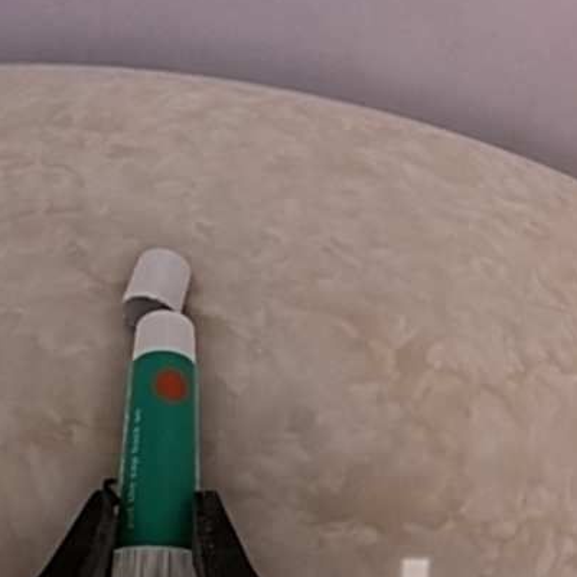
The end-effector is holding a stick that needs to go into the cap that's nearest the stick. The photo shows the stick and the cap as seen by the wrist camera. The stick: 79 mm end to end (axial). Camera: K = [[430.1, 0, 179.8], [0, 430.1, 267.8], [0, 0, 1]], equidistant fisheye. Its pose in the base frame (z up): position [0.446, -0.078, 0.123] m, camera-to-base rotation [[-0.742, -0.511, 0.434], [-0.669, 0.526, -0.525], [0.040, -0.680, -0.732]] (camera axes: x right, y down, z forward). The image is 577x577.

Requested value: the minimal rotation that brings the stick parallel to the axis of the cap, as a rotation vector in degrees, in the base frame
[-6, -4, -12]
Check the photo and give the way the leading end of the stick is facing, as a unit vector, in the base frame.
[0.65, -0.75, -0.12]
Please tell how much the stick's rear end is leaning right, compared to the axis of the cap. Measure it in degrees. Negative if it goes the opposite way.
10.2
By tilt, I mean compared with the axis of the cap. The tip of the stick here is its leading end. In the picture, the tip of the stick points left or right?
left
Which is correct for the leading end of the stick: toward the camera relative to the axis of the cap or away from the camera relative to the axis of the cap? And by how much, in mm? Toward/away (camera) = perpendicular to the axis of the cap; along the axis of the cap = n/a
Toward, 3 mm
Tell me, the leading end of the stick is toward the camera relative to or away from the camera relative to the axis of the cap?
Toward
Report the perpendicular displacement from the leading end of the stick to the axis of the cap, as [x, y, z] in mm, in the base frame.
[6.0, 3.4, -1.7]
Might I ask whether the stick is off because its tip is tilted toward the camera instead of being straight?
No
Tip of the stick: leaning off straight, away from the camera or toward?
Away
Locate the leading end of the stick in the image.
(165, 329)
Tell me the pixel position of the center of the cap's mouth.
(148, 314)
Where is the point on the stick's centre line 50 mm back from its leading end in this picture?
(159, 480)
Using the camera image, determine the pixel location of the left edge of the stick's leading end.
(137, 324)
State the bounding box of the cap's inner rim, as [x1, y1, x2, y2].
[122, 296, 176, 331]
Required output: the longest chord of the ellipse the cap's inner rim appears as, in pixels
56 px
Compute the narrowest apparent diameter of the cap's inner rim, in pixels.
32 px
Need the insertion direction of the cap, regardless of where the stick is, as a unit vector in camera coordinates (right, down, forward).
[0.22, -0.71, 0.67]
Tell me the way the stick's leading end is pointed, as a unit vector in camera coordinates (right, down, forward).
[0.01, -0.64, 0.77]
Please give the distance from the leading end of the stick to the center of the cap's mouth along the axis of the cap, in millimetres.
5 mm
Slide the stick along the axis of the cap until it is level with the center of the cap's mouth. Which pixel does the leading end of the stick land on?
(169, 316)
